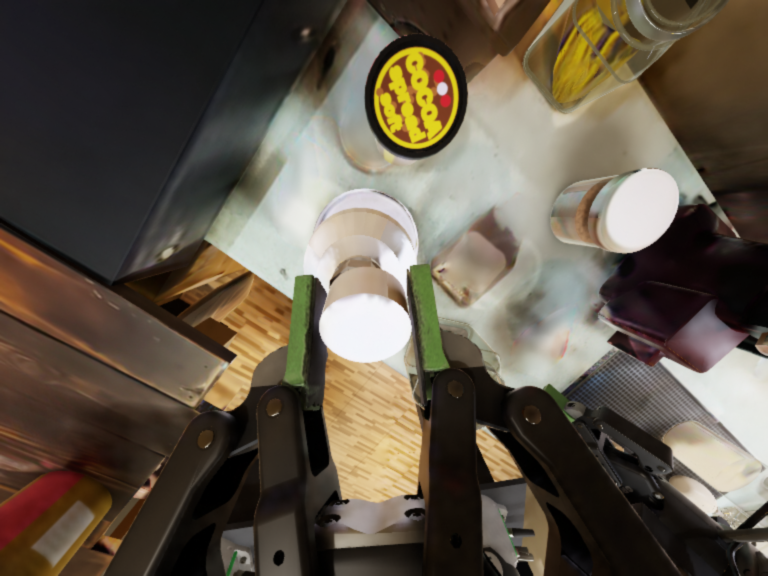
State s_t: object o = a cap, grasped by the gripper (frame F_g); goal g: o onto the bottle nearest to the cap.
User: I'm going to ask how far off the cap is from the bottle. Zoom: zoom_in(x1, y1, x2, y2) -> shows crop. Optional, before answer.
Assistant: zoom_in(310, 230, 430, 350)
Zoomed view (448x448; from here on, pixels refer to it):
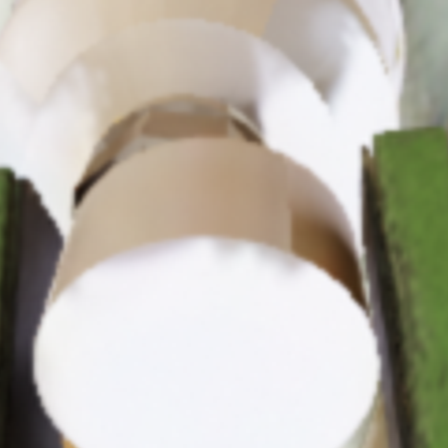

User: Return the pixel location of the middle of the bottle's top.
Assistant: x=176, y=240

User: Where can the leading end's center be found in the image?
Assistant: x=213, y=265

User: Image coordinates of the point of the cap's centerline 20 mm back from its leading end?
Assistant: x=207, y=389

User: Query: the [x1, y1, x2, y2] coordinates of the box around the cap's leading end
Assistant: [67, 137, 357, 371]

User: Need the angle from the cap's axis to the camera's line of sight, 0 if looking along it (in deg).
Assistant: 36°

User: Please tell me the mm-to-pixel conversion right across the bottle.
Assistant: 8.1

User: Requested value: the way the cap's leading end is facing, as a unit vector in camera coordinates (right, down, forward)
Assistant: [-0.03, -0.54, 0.84]

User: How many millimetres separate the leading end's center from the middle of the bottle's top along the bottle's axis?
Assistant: 9.4 mm

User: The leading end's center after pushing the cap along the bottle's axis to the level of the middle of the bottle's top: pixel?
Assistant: x=214, y=238

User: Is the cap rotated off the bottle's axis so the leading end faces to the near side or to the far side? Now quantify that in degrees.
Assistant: near side, 16°

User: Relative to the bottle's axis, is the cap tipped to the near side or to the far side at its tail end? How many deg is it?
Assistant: far side, 16°

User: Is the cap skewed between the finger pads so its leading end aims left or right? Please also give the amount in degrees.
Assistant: 0°
